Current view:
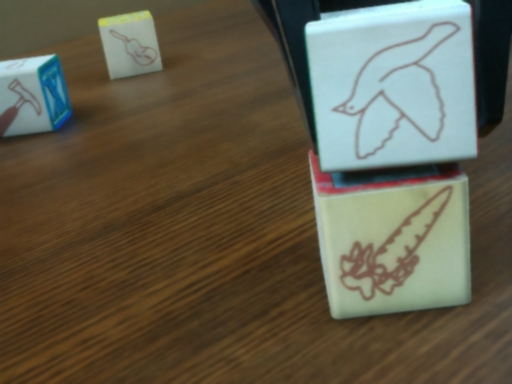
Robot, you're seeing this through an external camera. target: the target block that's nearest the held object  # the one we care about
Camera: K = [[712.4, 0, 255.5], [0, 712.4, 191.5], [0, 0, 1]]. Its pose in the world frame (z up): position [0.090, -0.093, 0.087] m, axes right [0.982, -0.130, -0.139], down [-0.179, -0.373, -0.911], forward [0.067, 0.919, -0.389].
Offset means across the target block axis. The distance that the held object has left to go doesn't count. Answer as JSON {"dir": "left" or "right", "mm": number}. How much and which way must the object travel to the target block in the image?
{"dir": "left", "mm": 3}
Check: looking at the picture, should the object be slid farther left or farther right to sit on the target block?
Farther left
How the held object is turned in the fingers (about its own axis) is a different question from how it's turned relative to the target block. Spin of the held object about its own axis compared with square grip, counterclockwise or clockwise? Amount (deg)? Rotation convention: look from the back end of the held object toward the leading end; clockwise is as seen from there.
7° clockwise
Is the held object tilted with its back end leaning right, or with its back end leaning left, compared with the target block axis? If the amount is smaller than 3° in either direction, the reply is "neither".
neither
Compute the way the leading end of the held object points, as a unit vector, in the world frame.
[-0.02, -0.10, -0.99]
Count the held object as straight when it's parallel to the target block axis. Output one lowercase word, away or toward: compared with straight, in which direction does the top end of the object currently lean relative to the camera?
away
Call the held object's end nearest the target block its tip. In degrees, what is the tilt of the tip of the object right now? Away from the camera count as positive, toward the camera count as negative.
-6°
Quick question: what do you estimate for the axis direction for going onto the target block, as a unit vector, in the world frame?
[0.00, 0.00, -1.00]
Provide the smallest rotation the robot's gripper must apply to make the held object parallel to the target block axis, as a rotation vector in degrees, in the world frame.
[6, -1, 0]
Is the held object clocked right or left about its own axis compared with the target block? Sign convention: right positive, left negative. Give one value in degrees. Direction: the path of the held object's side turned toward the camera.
-8
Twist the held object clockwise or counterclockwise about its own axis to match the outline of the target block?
Counterclockwise
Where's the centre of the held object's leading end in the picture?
[395, 150]
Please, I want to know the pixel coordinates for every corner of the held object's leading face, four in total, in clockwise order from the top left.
[328, 140], [460, 127], [479, 162], [320, 176]
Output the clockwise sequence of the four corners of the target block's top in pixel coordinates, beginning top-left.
[307, 147], [435, 130], [471, 178], [317, 198]
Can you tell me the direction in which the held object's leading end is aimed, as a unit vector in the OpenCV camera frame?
[0.13, 0.95, 0.29]
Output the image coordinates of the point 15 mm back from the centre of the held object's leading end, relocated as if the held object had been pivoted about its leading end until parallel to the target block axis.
[390, 82]
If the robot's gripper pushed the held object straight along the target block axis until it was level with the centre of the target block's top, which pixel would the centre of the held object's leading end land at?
[396, 159]
